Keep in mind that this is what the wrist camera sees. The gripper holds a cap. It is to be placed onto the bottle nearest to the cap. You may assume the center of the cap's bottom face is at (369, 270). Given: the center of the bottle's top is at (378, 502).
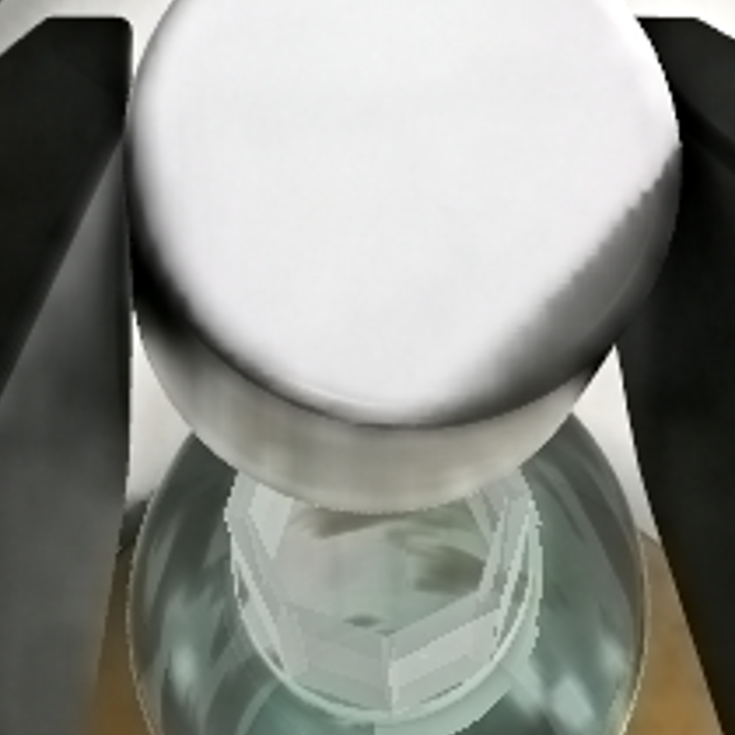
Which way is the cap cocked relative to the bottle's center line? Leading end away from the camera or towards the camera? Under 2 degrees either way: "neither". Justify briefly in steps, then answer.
If it were straight, the cap would be seen about 20° from end-on
It's seen about 15° from end-on
Its back end leans 20 - 15 = 5° towards the camera, so its leading end points away from the camera
Answer: away
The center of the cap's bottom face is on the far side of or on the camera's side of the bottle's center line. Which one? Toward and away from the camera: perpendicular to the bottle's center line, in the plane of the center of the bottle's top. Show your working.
Leading end at (369, 270), bottle at (378, 502)
Gap along the axis ≈ 29.5 mm
Pushed straight on, it lands at (379, 441)
Its miss has a component of 61.7 px away from the camera
Scale that way ≈ 16.89 px/mm
Offset = 61.7 / 16.89 = 3.7 mm
Answer: far side
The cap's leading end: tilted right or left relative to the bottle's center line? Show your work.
Leading end at (369, 270)
20 mm back along its center line: (402, 147)
If it were straight, that would be at (359, 100)
The difference has a component of 39.2 px right
At about 24.79 px/mm, that's 39.2 / 24.79 = 1.6 mm
Its back end leans asin(1.6 / 20) = 5° that way, so its leading end points left
Answer: left
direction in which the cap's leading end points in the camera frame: [-0.02, 0.40, 0.92]
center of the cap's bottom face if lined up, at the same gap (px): (367, 344)
